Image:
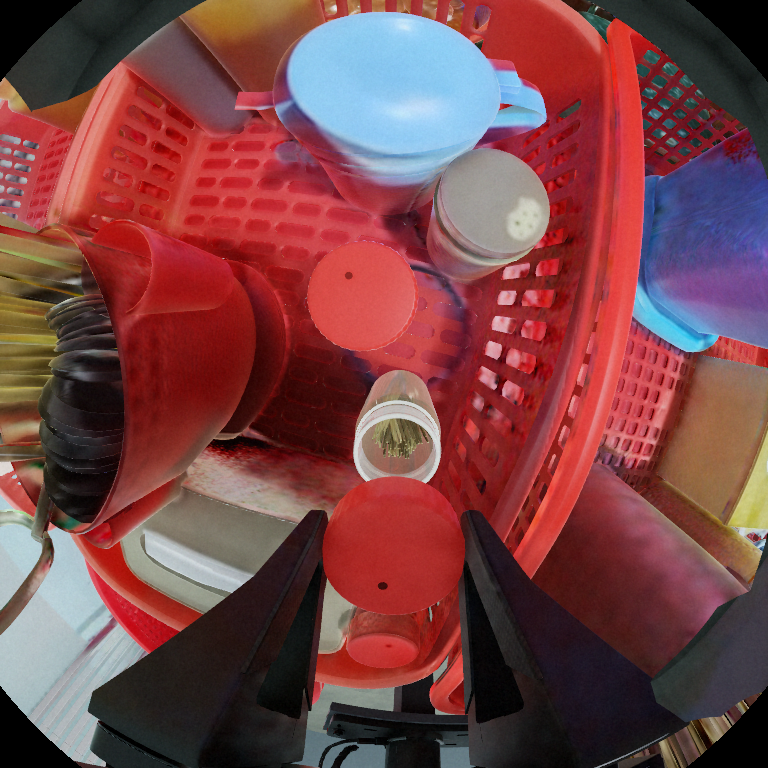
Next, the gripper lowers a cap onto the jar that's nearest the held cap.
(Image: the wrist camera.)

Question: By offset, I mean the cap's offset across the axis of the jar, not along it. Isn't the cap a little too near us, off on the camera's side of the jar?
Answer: No
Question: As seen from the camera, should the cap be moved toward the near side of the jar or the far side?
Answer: near
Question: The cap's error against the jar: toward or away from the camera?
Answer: Away
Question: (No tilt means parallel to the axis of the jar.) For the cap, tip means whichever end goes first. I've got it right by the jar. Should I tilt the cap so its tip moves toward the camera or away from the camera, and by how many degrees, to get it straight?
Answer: Tip toward the camera, 9°
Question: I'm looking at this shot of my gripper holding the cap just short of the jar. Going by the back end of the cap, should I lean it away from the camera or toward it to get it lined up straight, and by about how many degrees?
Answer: Away from the camera, 9°
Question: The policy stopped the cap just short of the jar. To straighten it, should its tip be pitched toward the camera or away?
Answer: Its tip should be pitched toward the camera.
